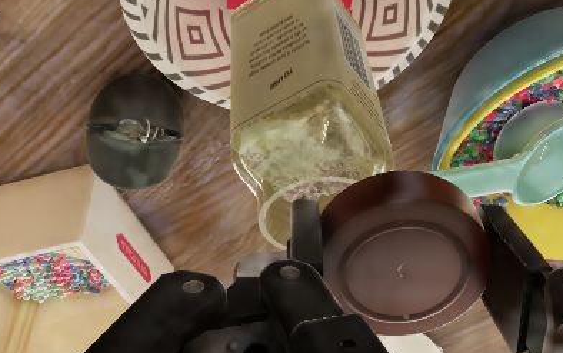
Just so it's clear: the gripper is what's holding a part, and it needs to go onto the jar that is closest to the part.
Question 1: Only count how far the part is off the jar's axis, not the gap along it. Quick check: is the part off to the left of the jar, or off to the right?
It's off to the right.
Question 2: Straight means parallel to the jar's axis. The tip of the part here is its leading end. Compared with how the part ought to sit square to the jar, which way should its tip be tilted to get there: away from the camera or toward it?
Toward it
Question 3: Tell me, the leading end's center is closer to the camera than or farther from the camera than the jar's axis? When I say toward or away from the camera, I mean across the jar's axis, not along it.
closer
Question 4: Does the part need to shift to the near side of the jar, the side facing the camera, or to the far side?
far
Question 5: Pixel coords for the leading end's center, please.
[395, 241]
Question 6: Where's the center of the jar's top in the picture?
[321, 218]
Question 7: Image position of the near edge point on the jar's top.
[312, 177]
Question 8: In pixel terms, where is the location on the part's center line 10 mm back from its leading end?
[401, 267]
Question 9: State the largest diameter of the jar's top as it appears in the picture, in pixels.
127
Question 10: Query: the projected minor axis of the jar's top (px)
77
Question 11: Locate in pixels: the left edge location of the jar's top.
[259, 229]
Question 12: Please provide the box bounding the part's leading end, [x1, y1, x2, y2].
[312, 170, 480, 302]
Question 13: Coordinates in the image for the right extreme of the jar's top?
[385, 207]
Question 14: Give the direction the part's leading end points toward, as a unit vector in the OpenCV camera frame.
[-0.01, -0.50, 0.87]
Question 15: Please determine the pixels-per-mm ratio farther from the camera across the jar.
2.0
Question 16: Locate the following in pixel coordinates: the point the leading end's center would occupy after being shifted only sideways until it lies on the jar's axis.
[329, 274]
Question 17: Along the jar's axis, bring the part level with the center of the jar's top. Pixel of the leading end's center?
[382, 185]
